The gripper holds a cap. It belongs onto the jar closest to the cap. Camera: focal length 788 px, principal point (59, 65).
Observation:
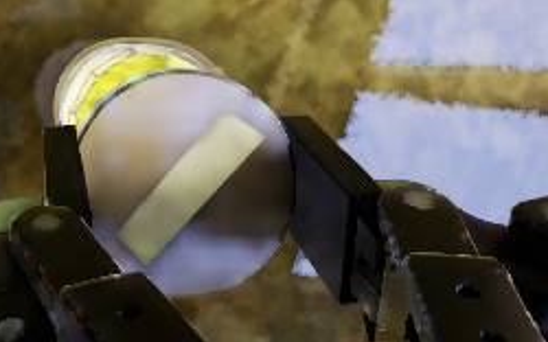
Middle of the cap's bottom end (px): (175, 175)
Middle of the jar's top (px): (160, 136)
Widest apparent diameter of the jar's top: 184 px
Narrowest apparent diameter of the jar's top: 177 px
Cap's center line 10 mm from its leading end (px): (183, 181)
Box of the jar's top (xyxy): [70, 45, 248, 225]
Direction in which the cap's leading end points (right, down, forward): [-0.01, 0.01, 1.00]
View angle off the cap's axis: 12 degrees
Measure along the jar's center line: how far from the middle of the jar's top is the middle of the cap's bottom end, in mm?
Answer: Unclear when looking along the axis: about 0 to 17 mm. A look from the side would help.
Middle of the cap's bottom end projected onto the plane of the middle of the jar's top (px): (171, 172)
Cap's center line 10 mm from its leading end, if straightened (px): (186, 183)
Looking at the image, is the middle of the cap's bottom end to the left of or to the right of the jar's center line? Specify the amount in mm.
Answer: 2.5 mm right
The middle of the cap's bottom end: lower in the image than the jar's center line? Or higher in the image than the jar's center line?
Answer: Lower
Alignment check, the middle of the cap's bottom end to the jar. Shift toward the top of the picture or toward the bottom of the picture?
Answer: Up
